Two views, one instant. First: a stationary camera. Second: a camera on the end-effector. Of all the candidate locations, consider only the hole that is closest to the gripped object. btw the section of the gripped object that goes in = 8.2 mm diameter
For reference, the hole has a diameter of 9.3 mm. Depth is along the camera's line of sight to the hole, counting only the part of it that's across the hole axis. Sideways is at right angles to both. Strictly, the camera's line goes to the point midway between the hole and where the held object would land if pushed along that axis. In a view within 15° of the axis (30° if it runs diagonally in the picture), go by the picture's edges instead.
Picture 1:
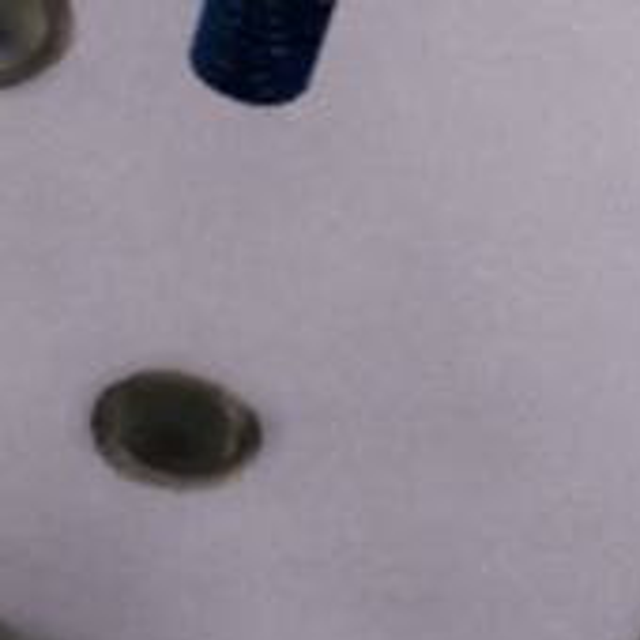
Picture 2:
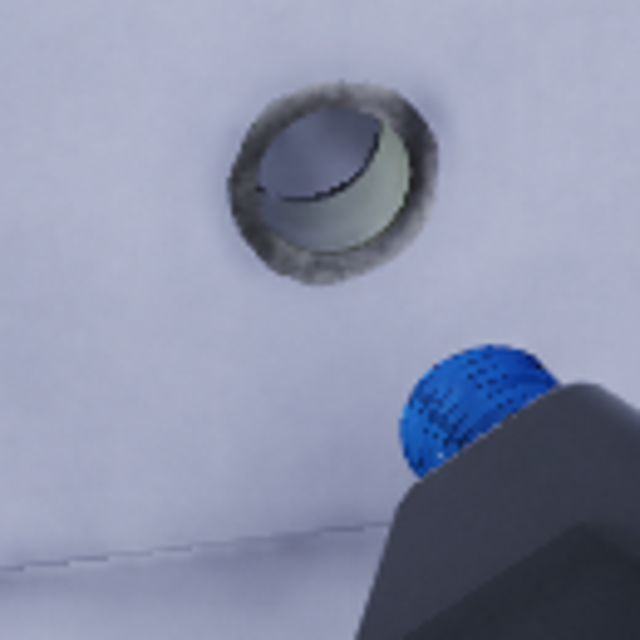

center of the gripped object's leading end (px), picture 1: (249, 67)
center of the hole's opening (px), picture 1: (176, 429)
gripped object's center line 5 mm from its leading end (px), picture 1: (266, 13)
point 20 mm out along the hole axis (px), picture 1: (210, 251)
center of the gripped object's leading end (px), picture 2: (477, 417)
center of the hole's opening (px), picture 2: (334, 182)
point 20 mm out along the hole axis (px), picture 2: (410, 316)
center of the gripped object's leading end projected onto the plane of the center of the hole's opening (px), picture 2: (327, 155)
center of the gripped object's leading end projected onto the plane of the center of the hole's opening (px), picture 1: (182, 413)

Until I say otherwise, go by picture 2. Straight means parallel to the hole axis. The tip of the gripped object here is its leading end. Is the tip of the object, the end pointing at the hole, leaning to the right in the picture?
No

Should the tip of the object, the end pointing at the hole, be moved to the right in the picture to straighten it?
Yes

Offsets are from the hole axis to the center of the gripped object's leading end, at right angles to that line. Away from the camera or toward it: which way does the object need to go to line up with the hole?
away

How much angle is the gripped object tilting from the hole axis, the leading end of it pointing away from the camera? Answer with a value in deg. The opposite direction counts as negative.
+1

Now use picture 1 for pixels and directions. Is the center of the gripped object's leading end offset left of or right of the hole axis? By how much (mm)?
right, 0.2 mm
